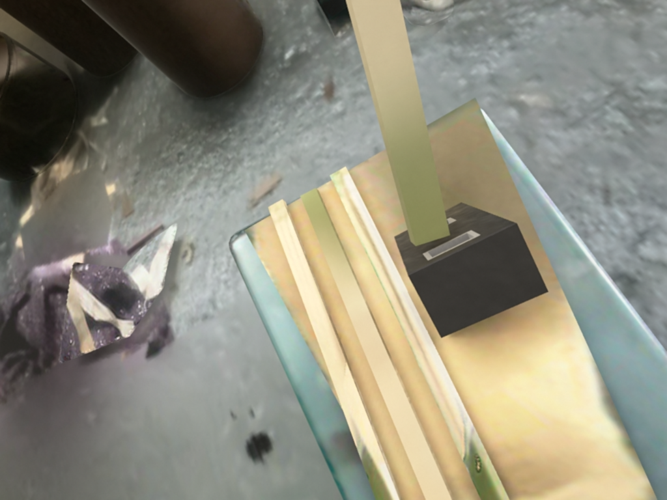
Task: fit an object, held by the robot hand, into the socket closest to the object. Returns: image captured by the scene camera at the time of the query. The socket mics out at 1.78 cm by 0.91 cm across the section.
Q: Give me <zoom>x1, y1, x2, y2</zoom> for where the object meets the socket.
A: <zoom>360, 140, 530, 310</zoom>
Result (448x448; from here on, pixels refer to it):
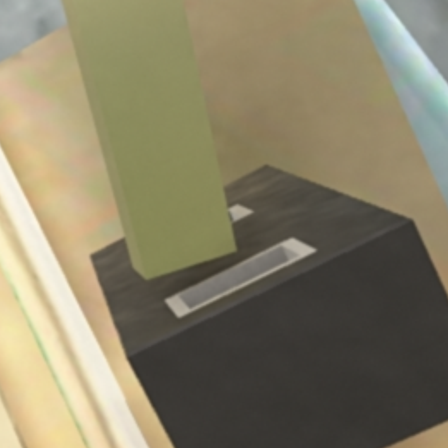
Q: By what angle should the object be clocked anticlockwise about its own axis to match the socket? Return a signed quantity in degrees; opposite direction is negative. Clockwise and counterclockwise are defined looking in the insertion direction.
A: -7
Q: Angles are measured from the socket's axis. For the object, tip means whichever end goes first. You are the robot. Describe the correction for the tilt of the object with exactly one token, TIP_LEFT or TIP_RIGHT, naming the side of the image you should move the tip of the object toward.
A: TIP_RIGHT
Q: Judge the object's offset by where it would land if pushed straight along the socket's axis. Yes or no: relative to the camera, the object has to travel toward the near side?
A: Yes
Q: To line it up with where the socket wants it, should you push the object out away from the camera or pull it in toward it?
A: Pull in
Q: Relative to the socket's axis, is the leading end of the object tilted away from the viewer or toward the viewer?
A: away
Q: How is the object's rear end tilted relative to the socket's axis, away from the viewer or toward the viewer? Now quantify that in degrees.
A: 12° toward
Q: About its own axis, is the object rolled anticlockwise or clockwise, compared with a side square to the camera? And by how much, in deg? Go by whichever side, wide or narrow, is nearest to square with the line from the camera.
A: 15° anticlockwise
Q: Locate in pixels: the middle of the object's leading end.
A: (184, 261)
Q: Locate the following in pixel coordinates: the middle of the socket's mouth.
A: (236, 276)
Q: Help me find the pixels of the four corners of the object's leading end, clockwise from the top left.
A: (133, 270), (221, 239), (237, 252), (146, 285)
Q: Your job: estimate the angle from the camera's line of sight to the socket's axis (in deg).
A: 73
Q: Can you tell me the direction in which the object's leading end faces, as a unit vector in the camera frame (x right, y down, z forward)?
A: [0.32, 0.85, 0.41]
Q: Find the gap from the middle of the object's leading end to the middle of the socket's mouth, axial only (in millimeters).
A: 4.8
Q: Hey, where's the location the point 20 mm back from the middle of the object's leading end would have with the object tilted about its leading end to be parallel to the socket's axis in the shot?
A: (126, 148)
